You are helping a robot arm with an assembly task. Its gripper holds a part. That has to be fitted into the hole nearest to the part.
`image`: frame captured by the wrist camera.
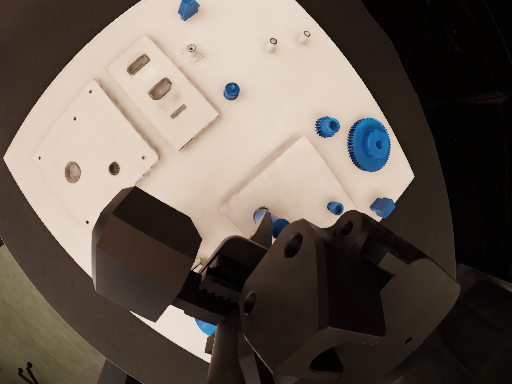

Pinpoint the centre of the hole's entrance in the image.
(262,216)
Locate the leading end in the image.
(262,217)
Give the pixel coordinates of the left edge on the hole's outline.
(253,216)
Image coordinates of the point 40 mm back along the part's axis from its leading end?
(277,226)
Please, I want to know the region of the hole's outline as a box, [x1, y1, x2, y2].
[253, 207, 271, 225]
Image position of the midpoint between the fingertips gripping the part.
(273,220)
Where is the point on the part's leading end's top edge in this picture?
(262,208)
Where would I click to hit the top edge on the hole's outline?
(262,207)
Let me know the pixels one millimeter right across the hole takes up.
1.0
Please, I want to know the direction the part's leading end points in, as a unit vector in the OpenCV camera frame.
[-0.24, -0.07, 0.97]
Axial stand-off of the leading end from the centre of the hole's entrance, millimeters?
Unclear at this size: about 0 to 12 mm. A closer look would help.
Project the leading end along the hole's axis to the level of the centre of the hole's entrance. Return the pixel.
(262,216)
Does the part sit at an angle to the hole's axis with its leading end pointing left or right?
Left
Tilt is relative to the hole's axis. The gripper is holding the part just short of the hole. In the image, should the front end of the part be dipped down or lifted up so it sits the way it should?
up
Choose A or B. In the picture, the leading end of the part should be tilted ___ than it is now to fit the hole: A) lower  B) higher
B
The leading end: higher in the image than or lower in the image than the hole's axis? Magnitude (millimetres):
Lower, 0.6 mm
